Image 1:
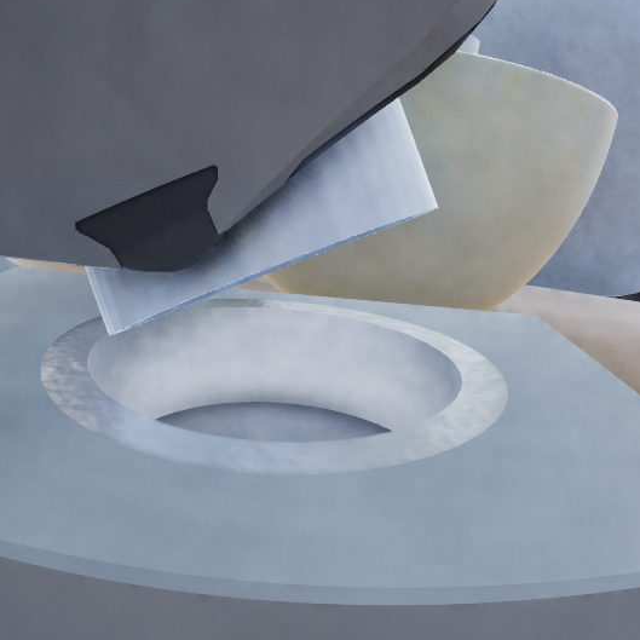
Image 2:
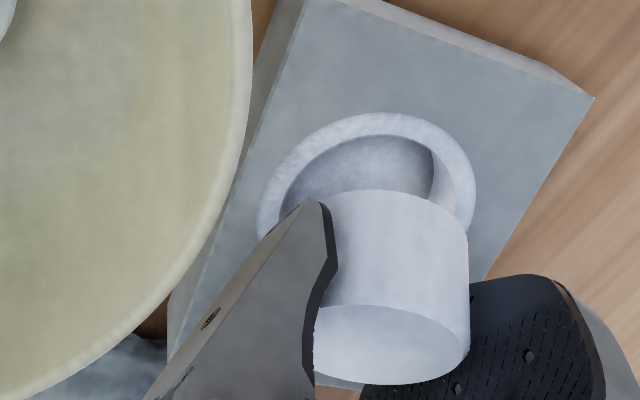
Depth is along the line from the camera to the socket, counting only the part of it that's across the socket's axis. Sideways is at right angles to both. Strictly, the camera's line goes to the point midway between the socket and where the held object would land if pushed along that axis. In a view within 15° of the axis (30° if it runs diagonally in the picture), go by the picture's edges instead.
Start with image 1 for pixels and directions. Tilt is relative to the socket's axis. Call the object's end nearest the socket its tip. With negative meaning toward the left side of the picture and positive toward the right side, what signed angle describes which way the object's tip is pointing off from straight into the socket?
+25°
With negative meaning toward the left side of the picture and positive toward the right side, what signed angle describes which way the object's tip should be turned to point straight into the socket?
-25°
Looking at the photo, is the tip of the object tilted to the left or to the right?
To the right.
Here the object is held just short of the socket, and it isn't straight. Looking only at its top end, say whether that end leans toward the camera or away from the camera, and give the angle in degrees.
Away from the camera, 11°
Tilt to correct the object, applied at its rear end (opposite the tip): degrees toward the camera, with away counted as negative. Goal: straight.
11°
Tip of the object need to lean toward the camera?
No
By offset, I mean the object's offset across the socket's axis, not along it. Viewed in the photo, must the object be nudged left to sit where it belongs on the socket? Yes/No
No
